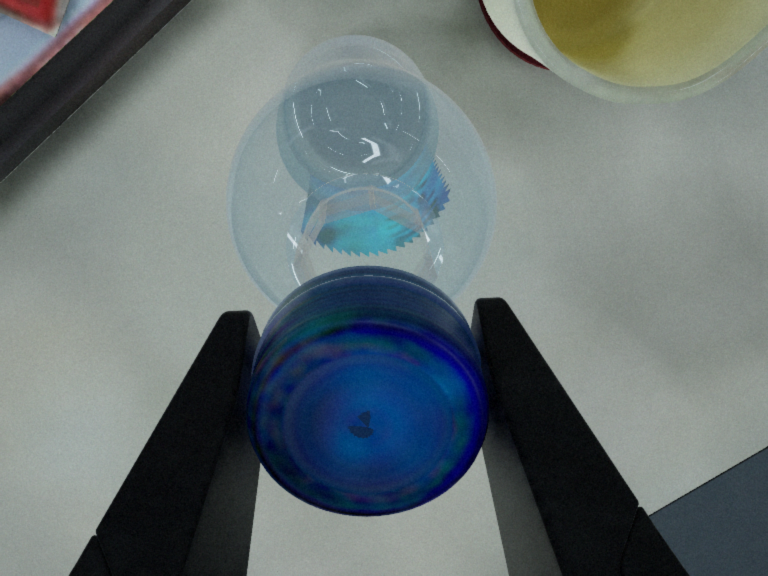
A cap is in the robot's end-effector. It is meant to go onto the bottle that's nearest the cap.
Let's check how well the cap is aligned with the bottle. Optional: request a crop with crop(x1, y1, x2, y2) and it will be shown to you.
crop(180, 180, 560, 560)
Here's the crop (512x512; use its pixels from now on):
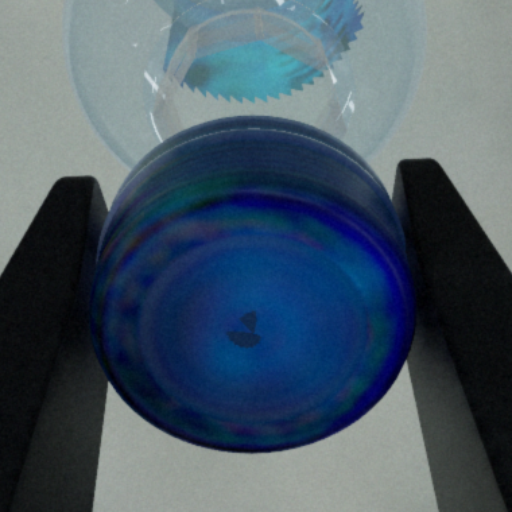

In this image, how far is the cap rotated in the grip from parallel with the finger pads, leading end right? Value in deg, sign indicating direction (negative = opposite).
-0.3

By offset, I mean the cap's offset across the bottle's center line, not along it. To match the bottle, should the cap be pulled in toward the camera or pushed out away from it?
Pulled in

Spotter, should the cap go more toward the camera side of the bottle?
Yes

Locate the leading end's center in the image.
(252, 248)

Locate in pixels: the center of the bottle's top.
(250, 123)

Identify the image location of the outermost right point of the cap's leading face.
(398, 241)

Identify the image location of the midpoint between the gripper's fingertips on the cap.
(231, 192)

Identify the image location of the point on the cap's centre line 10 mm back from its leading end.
(253, 299)

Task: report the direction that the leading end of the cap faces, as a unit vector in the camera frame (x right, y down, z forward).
[-0.03, -0.41, 0.91]

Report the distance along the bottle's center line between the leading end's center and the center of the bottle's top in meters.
0.0313 m

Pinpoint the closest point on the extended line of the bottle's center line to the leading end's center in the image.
(257, 233)

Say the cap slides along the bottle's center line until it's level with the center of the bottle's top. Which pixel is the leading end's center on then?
(247, 135)
